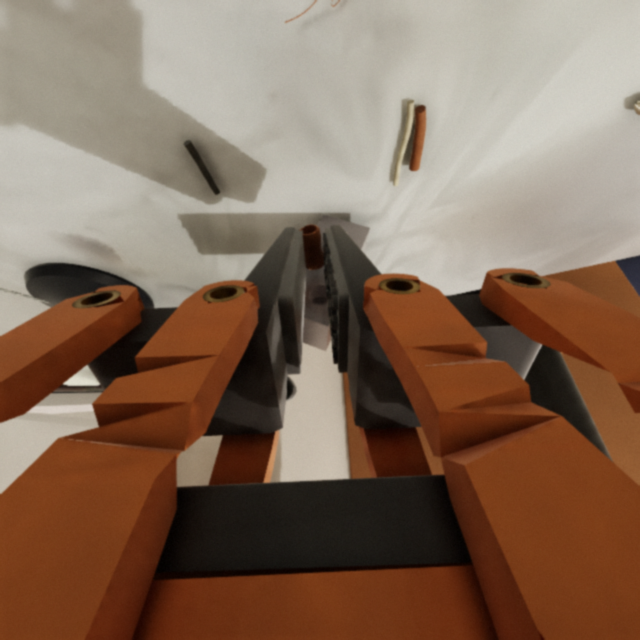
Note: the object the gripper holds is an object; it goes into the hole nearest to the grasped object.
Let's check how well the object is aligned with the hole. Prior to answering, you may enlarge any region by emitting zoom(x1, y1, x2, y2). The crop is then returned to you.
zoom(260, 220, 370, 330)
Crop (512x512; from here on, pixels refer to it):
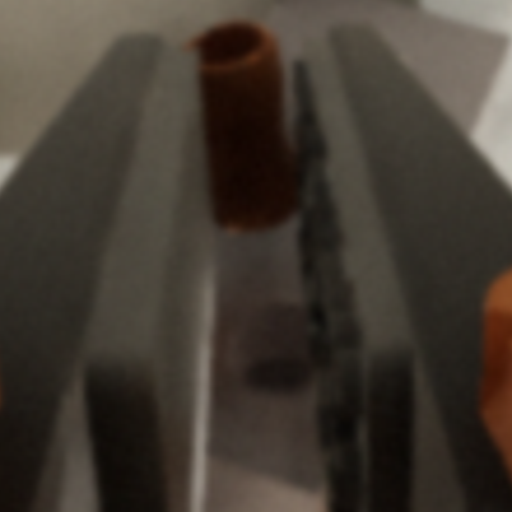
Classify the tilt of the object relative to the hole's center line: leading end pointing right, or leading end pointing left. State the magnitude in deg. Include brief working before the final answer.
Leading end at [260, 211]
10 mm back along its center line: [242, 120]
If it were straight, that would be at [259, 138]
The difference has a component of 16.8 px left
At about 11.43 px/mm, that's 16.8 / 11.43 = 1.5 mm
Its tail end leans asin(1.5 / 10) = 9° that way, so its leading end points right
Answer: Right, 9 deg
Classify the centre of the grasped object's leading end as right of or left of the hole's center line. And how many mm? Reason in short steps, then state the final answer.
Leading end at [260, 211], hole at [281, 347]
Gap along the axis ≈ 9.6 mm
Pushed straight in, it lands at [260, 270]
Its miss has a component of 21.5 px left
Scale that way ≈ 10.0 px/mm
Offset = 21.5 / 10.0 = 2.2 mm
Answer: Left, 2.2 mm
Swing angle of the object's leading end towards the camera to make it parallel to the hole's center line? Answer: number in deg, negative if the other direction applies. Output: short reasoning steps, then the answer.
If it were straight, the object would be seen about 38° from end-on
It's seen about 52° from end-on
Its tail end leans 52 - 38 = 14° away from the camera, so its leading end points towards the camera
Answer: -14
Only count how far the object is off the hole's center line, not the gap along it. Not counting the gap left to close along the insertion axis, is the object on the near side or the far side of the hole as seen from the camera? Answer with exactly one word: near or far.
far
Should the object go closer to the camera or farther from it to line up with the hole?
Closer
